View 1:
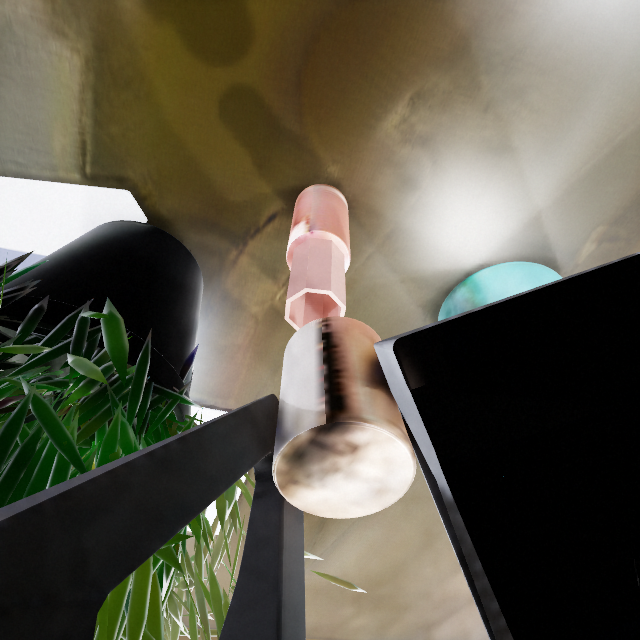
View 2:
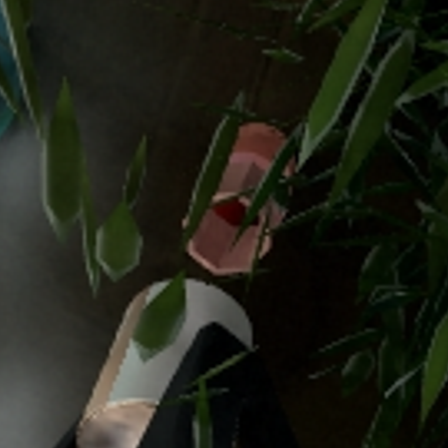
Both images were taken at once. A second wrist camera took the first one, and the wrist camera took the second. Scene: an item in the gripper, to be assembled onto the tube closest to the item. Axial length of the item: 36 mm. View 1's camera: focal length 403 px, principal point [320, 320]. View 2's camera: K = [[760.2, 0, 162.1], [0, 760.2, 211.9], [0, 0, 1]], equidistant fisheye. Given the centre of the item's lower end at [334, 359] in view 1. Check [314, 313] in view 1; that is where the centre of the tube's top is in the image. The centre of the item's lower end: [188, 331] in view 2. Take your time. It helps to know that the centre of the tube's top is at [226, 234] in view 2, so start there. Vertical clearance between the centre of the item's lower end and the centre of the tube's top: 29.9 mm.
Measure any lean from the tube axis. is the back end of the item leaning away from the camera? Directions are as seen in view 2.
yes

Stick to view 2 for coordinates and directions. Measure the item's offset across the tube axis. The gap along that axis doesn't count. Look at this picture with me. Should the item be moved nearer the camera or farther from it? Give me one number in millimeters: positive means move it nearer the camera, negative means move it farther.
+11.6 mm

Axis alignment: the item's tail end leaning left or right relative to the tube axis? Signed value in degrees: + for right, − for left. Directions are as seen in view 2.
4

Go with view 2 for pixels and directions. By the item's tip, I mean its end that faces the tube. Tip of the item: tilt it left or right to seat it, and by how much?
Right by 4°
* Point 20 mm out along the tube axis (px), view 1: [312, 357]
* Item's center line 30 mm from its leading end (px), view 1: [342, 450]
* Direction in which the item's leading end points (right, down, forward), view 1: [-0.02, -0.50, 0.87]
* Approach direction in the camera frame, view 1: [0.03, -0.65, 0.76]
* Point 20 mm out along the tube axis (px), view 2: [213, 264]
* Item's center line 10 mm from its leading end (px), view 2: [179, 362]
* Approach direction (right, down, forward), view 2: [0.21, -0.29, 0.93]
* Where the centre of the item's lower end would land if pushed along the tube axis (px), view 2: [210, 277]
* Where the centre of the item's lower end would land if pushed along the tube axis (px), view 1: [335, 289]
